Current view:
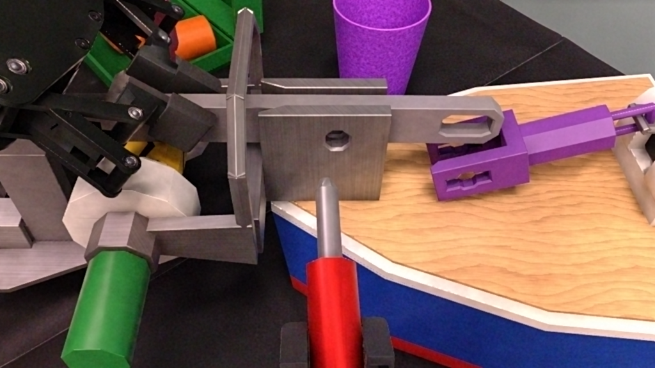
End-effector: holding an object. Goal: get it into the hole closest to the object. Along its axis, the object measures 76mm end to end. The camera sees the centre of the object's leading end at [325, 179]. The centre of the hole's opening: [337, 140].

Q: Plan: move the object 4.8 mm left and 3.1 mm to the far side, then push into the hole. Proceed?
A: No. That move goes the wrong way. Swing the object's back end 10° to the near side, pivoting on its leading end. Shift the object 4.8 mm right and 3.1 mm to the far side. Then push it straight in.
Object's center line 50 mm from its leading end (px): [333, 316]
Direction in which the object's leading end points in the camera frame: [-0.05, -0.86, 0.51]
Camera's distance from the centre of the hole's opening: 21.7 cm
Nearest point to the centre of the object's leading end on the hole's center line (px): [339, 184]
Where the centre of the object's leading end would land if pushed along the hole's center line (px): [324, 135]
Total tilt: 10°
